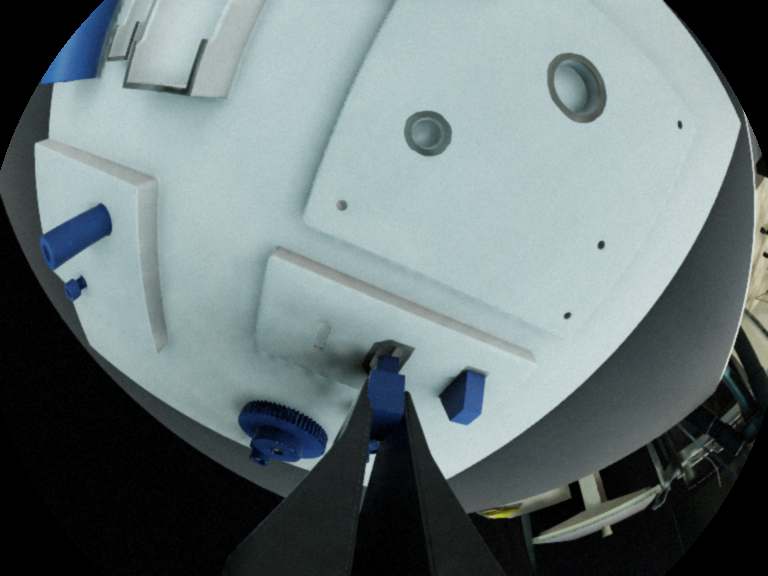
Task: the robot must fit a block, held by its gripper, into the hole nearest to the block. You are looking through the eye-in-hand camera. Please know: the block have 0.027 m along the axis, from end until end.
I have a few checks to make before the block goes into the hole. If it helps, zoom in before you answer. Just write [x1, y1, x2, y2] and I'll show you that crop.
[340, 300, 470, 430]
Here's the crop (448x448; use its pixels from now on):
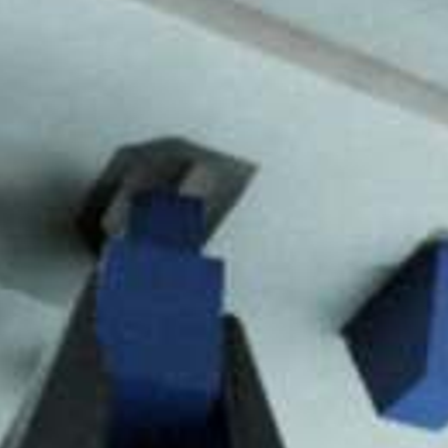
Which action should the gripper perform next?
Move the block 2 mm to the near side. Then slide it straight in.
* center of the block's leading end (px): (154, 239)
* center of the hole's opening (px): (155, 210)
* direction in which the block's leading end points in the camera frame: [0.09, -0.50, 0.86]
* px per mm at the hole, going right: 8.6
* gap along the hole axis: 3 mm
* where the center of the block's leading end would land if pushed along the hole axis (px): (156, 221)
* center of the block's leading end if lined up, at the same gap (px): (153, 228)
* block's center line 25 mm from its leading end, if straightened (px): (131, 423)
